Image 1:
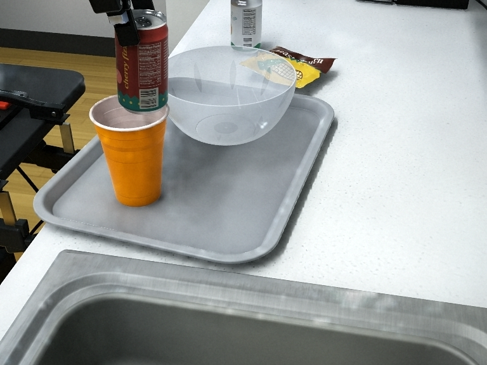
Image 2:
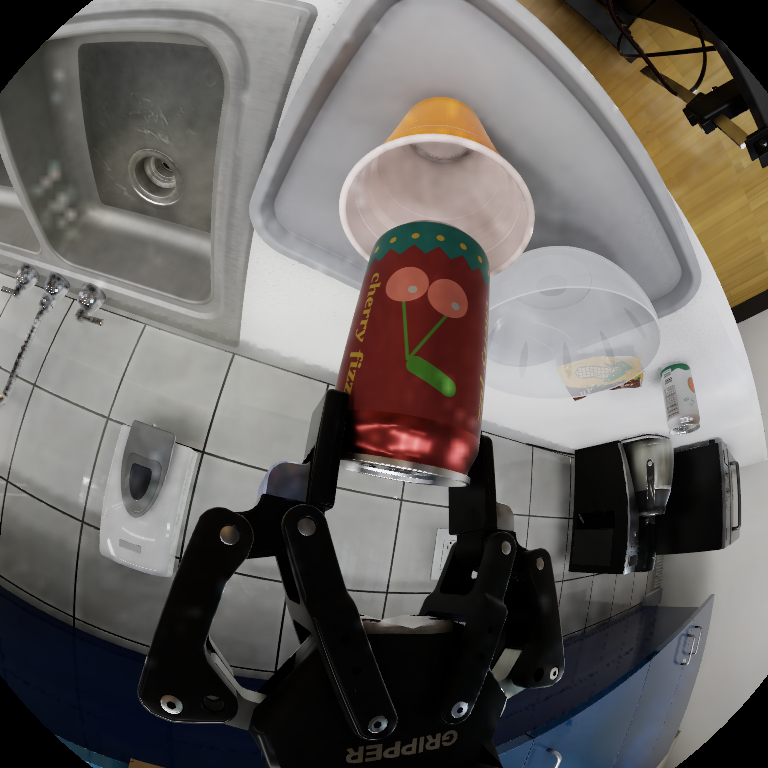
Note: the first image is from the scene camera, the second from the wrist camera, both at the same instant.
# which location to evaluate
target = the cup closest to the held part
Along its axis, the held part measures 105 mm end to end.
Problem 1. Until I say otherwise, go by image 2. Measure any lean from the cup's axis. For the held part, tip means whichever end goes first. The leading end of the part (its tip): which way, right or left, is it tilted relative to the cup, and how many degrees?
Right, 2°
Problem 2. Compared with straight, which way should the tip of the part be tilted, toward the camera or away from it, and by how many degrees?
Away from the camera, 3°
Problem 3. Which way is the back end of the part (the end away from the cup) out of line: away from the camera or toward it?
Away from the camera
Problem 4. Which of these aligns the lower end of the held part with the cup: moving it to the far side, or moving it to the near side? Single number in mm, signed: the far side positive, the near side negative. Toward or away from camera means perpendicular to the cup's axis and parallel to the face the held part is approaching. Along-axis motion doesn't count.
-16.1
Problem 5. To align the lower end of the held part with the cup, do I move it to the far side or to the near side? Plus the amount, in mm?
Near side, 16.1 mm
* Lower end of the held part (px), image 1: (143, 105)
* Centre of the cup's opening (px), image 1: (129, 110)
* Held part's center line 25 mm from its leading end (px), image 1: (142, 85)
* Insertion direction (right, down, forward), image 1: [-0.01, 0.83, 0.56]
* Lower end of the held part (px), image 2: (431, 254)
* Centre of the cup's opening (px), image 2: (435, 224)
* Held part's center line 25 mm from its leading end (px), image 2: (425, 293)
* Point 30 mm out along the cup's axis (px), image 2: (431, 269)
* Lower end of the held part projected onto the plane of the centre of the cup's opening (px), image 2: (432, 248)
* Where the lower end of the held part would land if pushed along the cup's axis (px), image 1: (143, 108)
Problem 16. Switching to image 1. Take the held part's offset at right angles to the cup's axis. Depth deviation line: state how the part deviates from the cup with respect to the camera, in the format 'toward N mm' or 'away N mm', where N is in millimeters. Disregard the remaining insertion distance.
away 1.2 mm
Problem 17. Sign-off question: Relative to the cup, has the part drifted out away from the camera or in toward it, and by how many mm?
Out away from the camera, 1.2 mm
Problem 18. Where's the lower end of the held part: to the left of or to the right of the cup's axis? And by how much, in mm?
Right, 16.1 mm
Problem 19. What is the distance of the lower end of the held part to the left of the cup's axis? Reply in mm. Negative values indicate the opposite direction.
-16.1
